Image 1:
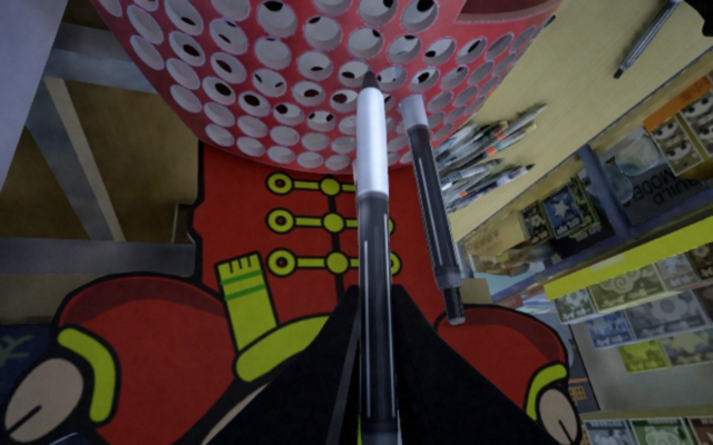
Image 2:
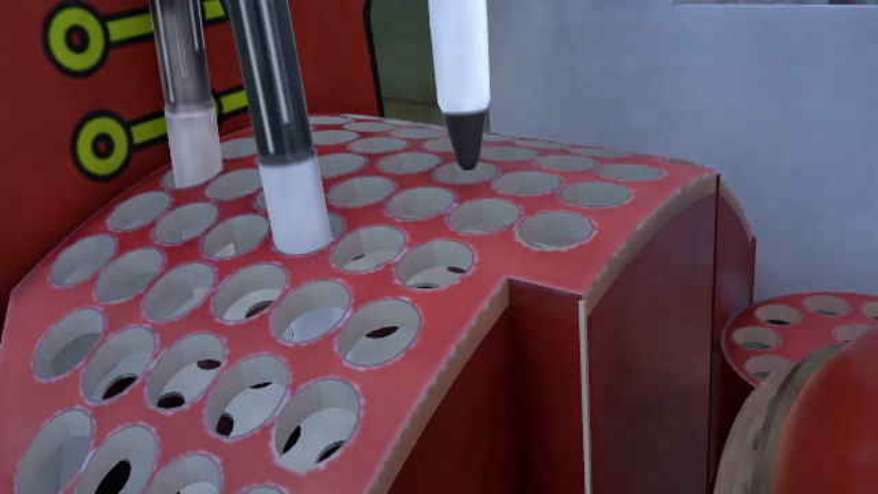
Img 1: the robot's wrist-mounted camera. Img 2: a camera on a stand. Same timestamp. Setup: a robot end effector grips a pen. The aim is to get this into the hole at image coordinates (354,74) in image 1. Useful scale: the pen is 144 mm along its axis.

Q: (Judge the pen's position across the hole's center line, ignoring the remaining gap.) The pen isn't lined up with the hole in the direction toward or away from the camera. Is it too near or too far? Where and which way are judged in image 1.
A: Too near

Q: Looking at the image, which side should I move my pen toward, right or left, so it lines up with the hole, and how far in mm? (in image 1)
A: Left, 6.3 mm

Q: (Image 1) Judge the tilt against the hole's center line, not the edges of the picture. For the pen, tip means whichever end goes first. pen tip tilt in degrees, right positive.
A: 6.3

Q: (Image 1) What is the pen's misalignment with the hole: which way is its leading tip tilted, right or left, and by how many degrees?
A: Right, 6.3 degrees
